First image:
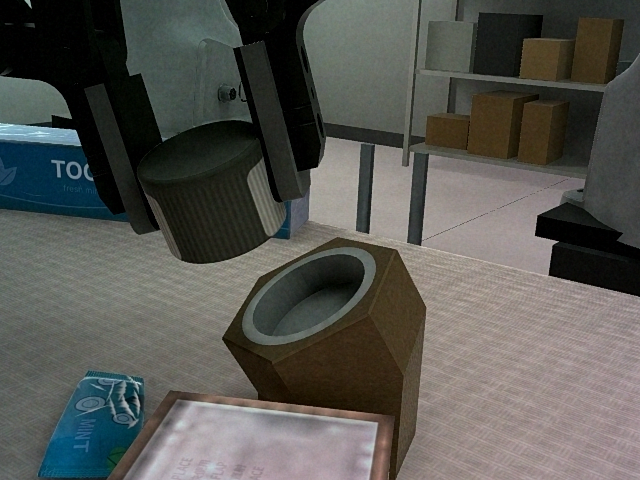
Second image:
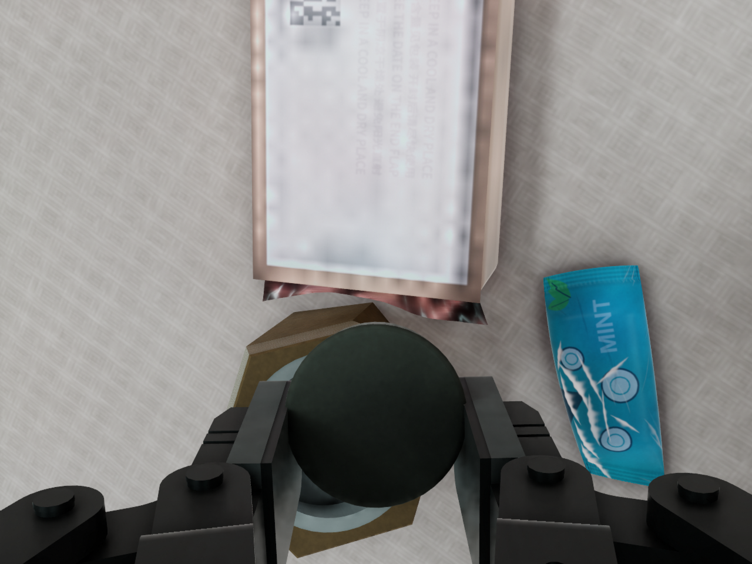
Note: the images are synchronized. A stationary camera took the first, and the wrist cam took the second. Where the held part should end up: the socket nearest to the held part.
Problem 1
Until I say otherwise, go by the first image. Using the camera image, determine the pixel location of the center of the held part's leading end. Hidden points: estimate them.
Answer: (228, 229)
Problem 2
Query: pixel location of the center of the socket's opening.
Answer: (307, 293)
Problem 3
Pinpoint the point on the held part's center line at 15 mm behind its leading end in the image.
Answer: (208, 177)
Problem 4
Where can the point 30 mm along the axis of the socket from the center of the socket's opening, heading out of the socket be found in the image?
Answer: (257, 207)
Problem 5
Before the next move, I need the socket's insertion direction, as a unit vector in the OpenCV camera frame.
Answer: [0.44, 0.79, 0.43]
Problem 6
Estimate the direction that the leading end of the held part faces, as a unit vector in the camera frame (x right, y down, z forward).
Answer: [0.26, 0.82, 0.51]
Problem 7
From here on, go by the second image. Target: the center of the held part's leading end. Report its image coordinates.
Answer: (376, 400)
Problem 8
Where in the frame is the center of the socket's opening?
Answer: (332, 441)
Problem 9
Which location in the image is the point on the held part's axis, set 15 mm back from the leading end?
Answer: (376, 410)
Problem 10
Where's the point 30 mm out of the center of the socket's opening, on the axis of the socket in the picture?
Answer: (353, 472)
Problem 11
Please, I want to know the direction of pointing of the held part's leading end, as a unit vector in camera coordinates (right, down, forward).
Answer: [0.01, 0.03, 1.00]
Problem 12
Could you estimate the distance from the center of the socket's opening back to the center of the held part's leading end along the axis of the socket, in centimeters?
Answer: 3.36
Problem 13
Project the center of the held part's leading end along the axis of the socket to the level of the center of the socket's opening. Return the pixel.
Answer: (349, 379)
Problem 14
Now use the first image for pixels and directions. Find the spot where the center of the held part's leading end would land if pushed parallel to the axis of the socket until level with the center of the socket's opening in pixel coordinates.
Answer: (290, 328)
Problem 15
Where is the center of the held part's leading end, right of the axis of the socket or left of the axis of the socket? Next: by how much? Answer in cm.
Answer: 0.92 cm left
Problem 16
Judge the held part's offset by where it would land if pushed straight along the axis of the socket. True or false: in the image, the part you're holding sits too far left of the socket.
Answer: True
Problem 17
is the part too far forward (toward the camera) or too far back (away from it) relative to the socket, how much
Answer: too far forward, 12.0 mm
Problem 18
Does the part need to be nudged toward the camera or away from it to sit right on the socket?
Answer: Away from it
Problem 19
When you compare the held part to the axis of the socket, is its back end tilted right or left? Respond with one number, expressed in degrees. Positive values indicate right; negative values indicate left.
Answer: 10
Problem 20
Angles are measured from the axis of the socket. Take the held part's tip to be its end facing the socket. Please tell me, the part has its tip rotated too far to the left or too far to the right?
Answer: Too far to the left.
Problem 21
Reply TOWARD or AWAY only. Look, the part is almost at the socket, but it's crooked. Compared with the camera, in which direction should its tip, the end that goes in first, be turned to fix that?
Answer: TOWARD
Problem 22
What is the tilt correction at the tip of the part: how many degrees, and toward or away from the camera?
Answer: 7° toward the camera
